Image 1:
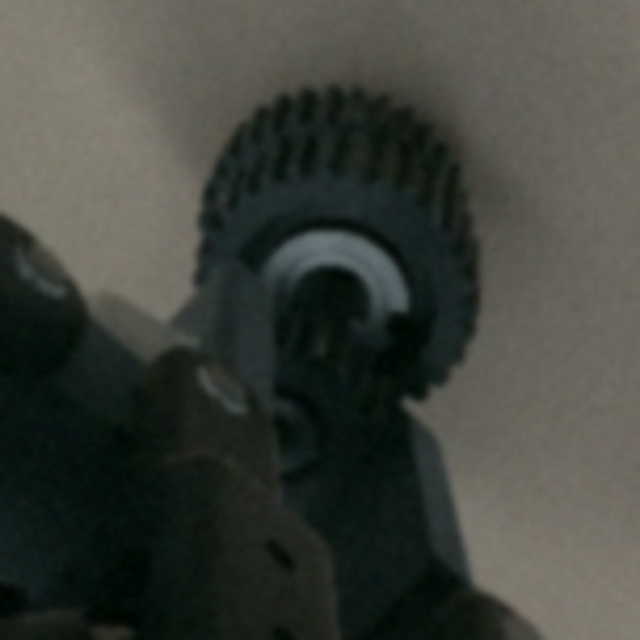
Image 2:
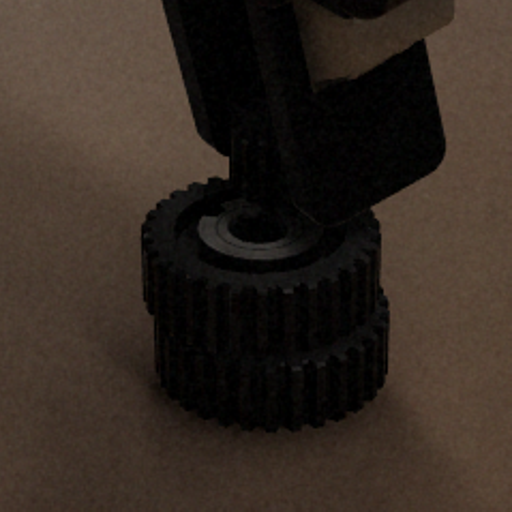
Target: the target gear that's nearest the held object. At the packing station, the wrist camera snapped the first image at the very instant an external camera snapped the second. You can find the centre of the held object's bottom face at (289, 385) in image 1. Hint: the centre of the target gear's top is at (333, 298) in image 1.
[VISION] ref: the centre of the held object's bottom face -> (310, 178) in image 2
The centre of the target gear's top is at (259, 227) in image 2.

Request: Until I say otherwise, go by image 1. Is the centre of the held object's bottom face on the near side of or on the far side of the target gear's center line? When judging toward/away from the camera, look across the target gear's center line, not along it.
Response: Far side

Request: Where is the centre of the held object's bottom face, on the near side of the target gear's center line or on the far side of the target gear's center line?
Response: Far side
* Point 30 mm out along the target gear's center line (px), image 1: (295, 455)
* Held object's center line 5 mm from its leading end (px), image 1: (282, 410)
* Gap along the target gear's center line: 2.8 mm
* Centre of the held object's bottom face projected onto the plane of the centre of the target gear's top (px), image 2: (310, 196)
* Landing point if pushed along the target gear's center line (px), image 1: (293, 372)

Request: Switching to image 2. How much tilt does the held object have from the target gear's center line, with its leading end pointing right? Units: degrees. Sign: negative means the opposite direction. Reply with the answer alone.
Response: -0.5

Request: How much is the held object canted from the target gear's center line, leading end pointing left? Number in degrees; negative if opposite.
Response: 0.5
